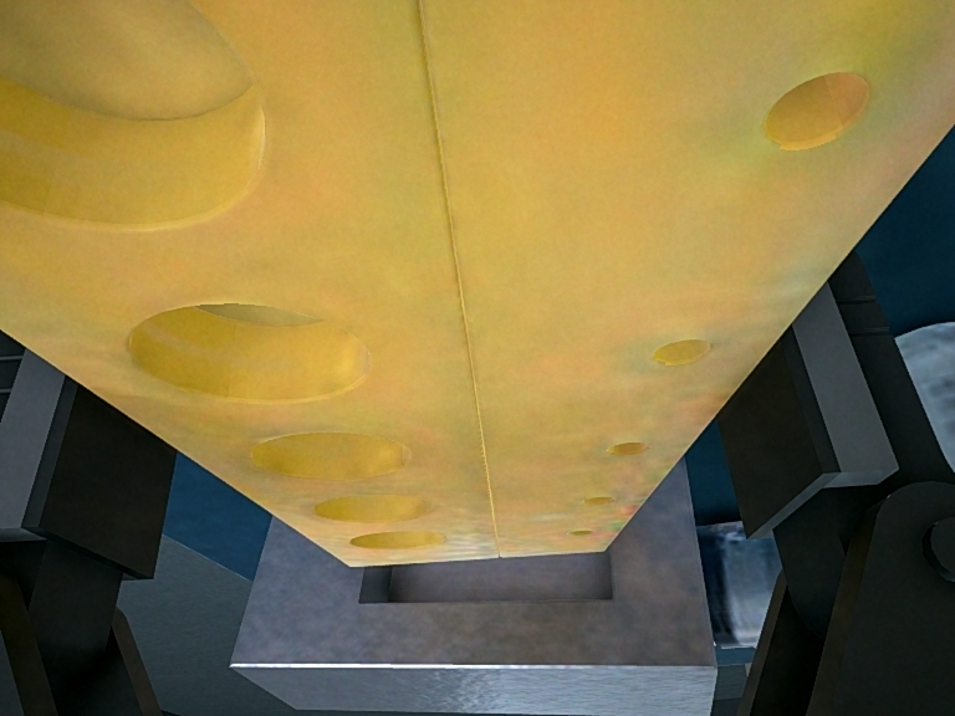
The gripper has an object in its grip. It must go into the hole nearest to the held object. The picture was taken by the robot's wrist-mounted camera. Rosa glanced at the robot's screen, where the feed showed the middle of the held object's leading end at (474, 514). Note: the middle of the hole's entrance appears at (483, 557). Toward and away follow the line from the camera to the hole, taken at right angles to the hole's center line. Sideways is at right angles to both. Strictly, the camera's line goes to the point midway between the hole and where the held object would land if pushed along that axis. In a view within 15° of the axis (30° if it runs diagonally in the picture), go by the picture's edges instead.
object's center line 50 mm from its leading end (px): (462, 463)
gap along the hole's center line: 9.7 mm
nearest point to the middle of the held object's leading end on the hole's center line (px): (476, 541)
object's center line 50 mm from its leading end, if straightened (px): (425, 407)
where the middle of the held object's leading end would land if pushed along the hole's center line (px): (481, 530)
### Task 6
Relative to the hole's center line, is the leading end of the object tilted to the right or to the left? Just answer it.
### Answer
left
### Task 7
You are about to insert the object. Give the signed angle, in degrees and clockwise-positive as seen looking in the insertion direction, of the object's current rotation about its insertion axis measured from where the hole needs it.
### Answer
-5°
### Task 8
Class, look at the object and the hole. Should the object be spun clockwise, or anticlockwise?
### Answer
clockwise
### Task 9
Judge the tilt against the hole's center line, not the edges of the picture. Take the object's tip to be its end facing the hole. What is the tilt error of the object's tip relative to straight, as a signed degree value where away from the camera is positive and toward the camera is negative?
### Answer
+19°
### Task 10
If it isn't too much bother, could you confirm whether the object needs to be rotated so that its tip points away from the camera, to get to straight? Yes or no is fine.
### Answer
No
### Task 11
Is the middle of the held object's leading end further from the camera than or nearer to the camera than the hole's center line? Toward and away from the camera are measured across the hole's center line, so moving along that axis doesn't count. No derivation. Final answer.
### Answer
further
